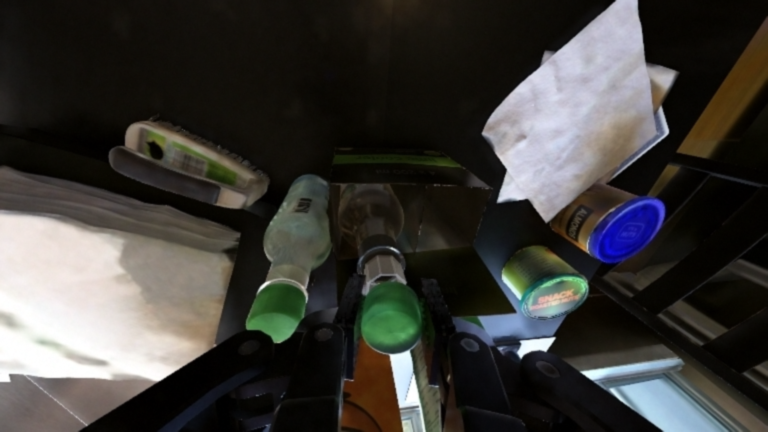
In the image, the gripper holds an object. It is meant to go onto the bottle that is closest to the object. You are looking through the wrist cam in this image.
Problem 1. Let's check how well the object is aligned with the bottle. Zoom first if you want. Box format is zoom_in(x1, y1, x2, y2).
zoom_in(330, 260, 440, 370)
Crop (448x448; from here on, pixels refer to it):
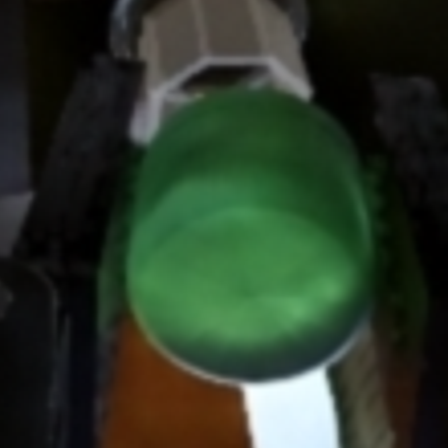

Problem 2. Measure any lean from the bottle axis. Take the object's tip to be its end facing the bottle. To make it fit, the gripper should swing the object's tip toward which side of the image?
Left

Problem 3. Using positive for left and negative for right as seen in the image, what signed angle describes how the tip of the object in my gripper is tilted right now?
-8°

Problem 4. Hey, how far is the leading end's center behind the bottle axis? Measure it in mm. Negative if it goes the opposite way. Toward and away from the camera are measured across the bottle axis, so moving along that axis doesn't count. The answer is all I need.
5

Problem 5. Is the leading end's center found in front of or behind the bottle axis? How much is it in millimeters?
5 mm behind

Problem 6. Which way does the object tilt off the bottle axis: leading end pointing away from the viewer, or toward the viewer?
away

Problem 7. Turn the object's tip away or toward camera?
toward
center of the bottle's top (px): [228, 117]
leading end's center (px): [251, 181]
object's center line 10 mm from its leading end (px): [251, 244]
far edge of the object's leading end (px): [266, 269]
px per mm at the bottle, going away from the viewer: 6.0
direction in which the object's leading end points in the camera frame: [0.03, -0.30, 0.95]
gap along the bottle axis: 5 mm
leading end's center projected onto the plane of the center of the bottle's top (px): [242, 144]
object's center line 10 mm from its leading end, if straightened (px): [267, 257]
